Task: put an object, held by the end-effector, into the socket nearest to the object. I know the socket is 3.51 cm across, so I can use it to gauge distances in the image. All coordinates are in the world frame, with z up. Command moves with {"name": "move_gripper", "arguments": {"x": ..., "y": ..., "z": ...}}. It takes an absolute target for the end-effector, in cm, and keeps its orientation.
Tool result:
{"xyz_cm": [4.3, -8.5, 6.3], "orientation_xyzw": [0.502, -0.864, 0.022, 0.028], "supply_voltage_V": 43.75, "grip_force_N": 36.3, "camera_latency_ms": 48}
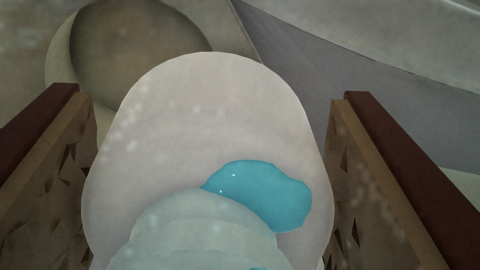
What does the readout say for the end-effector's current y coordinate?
-8.5 cm
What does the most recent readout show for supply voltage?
43.75 V
